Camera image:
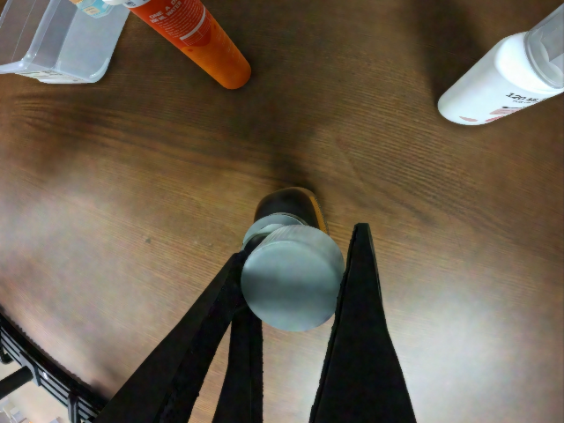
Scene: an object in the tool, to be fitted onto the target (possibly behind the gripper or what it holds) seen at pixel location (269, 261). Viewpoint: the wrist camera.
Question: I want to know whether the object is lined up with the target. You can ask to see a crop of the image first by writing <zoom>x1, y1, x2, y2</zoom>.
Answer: <zoom>200, 150, 420, 370</zoom>
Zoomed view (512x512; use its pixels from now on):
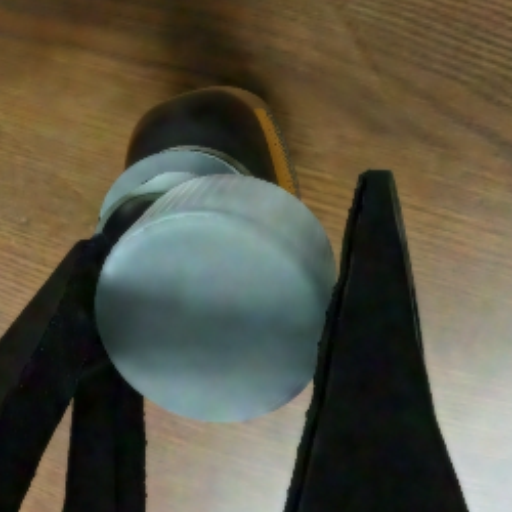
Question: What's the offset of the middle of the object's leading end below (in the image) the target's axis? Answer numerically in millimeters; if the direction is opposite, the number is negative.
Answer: 0.9
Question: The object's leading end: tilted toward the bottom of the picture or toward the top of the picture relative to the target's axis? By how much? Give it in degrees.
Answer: 6.8 deg up
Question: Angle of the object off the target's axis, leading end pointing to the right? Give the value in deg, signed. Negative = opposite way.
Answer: 3.3
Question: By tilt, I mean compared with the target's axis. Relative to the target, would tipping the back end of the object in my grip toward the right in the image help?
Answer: Yes
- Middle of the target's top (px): (161, 258)
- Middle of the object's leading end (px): (231, 275)
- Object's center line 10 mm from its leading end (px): (217, 304)
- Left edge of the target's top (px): (90, 254)
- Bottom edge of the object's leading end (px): (231, 366)
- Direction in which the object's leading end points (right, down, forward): [0.24, -0.19, 0.95]
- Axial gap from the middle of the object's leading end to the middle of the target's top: 4.3 mm
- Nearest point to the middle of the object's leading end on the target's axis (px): (154, 265)
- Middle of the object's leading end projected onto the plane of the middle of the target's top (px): (234, 267)
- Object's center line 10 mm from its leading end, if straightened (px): (221, 296)
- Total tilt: 7.6 deg
